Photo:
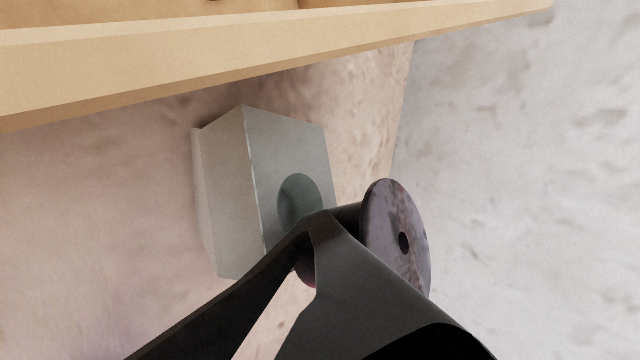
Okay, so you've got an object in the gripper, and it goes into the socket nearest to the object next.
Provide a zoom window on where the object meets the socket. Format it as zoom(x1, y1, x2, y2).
zoom(190, 50, 500, 360)
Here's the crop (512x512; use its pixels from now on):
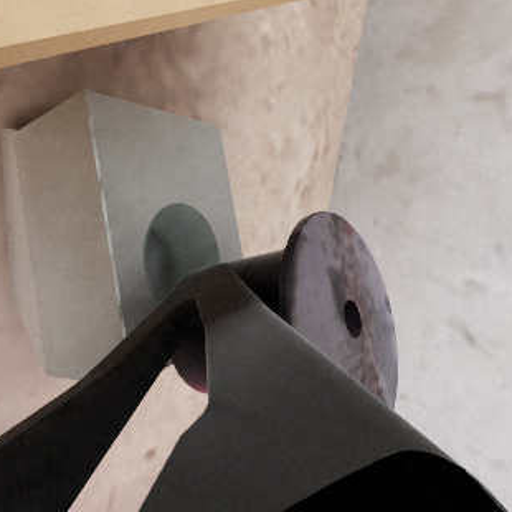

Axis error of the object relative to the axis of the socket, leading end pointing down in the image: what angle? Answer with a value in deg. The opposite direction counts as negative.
4

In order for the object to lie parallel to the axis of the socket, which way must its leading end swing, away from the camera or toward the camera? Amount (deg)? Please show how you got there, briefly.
Leading end at (210, 327)
30 mm back along its center line: (298, 322)
If it were straight, that would be at (307, 328)
The difference has a component of 7.3 px toward the camera
At about 1.68 px/mm, that's 7.3 / 1.68 = 4.3 mm
Its tail end leans asin(4.3 / 30) = 8° that way, so its leading end points away from the camera
Answer: Toward, 8°

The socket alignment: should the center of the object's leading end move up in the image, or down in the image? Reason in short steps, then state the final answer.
Leading end at (210, 327), socket at (186, 259)
Gap along the axis ≈ 9.3 mm
Pushed straight in, it lands at (186, 327)
Its miss has a component of 67.4 px down in the image
Scale that way ≈ 3.21 px/mm
Offset = 67.4 / 3.21 = 21.0 mm
Answer: Up

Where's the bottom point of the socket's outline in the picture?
(189, 319)

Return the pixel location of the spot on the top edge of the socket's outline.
(184, 203)

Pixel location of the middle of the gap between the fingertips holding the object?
(242, 332)

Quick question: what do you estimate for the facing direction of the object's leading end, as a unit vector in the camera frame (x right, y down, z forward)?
[-0.71, 0.25, 0.66]

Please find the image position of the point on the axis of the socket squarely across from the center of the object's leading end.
(209, 256)
